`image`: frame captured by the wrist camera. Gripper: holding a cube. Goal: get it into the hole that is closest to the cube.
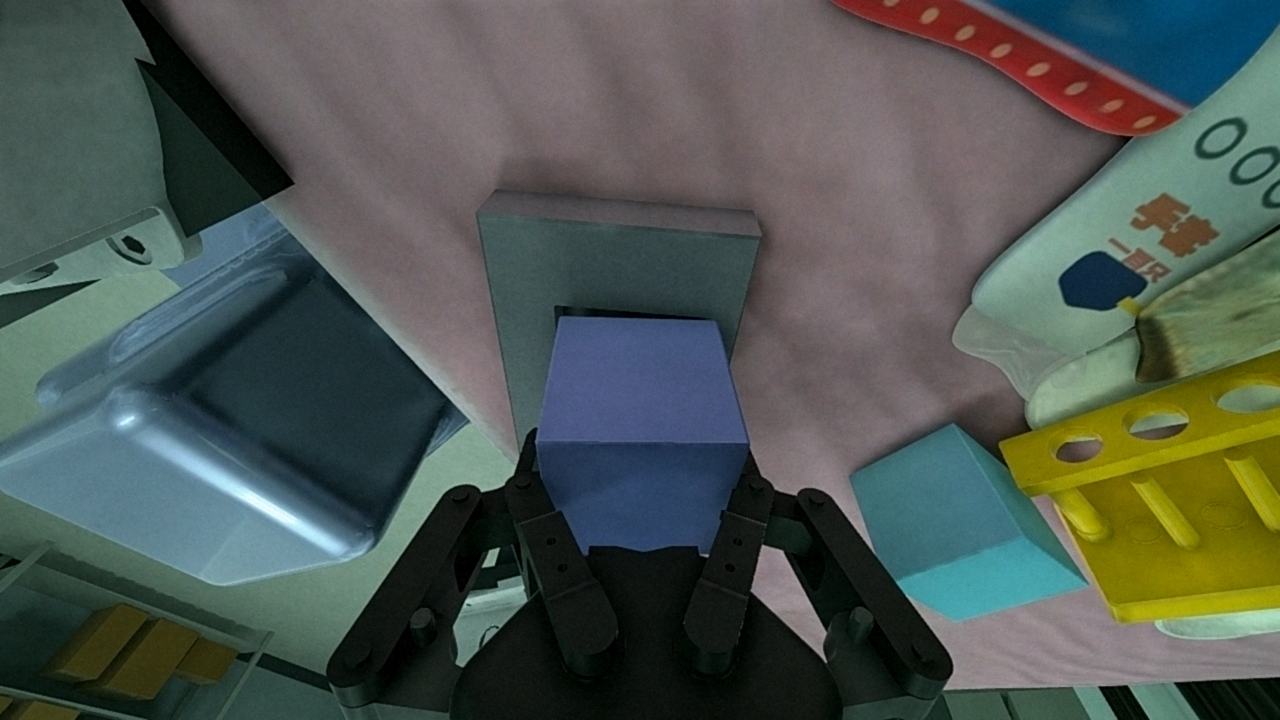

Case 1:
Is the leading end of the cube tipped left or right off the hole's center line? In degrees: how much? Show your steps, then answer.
Leading end at (635, 379)
50 mm back along its center line: (637, 467)
If it were straight, that would be at (626, 466)
The difference has a component of 11.1 px right
At about 2.58 px/mm, that's 11.1 / 2.58 = 4.3 mm
Its back end leans asin(4.3 / 50) = 5° that way, so its leading end points left
So: 5 degrees left
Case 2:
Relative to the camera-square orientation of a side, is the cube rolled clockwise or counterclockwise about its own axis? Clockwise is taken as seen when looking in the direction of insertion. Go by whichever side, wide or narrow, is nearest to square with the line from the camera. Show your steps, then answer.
Across its leading end, its midline runs from (564, 378) to (705, 380)
Square to the camera, that would run from (564, 381) to (705, 377)
So it's rolled about 4° clockwise
So: clockwise
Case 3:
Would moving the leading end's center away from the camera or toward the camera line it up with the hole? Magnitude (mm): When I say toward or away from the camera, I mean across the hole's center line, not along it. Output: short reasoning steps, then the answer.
Leading end at (635, 379), hole at (629, 374)
Gap along the axis ≈ 3.5 mm
Pushed straight in, it lands at (635, 374)
Its miss has a component of 0.7 px toward the camera
Scale that way ≈ 1.55 px/mm
Offset = 0.7 / 1.55 = 0.5 mm
So: 0.5 mm away
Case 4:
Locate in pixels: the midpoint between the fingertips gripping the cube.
(636, 436)
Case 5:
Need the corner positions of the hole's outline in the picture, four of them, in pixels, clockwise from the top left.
(553, 304), (712, 318), (689, 430), (562, 419)
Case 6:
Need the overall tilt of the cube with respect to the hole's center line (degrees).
5
